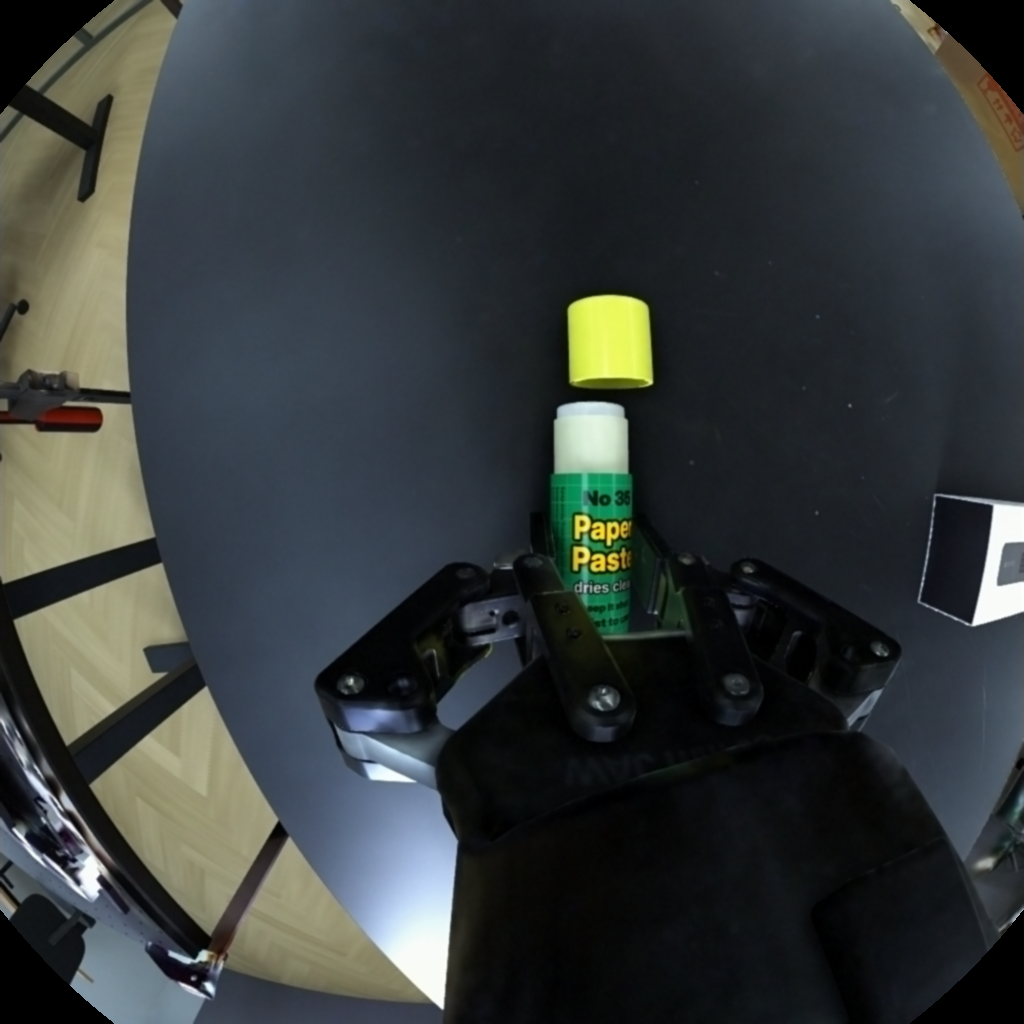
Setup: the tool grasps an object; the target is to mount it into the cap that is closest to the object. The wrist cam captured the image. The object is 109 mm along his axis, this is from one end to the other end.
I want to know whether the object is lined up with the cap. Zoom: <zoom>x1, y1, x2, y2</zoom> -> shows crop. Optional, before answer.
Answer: <zoom>400, 310, 770, 680</zoom>
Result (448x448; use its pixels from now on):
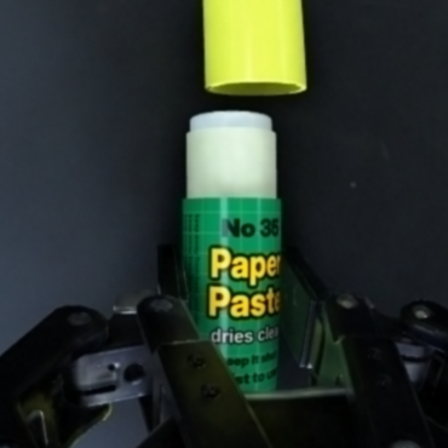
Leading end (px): (230, 118)

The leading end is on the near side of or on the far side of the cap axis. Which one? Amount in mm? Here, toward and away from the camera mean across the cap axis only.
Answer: Hard to tell from this view: somewhere between 7.0 mm to the near side and 4.0 mm to the far side. A closer look or another angle would help.

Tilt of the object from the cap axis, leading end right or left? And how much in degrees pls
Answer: 0 degrees

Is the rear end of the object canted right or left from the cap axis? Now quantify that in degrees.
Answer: 0 degrees
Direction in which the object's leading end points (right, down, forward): [0.00, -1.00, -0.05]
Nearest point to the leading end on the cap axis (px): (256, 117)
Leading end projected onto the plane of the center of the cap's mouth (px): (230, 90)
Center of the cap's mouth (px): (255, 89)
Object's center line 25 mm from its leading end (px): (231, 200)
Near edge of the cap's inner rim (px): (256, 81)
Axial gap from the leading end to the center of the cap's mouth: 8.7 mm

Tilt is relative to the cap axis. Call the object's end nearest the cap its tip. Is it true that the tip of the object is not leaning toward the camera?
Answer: Yes
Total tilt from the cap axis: 5 degrees
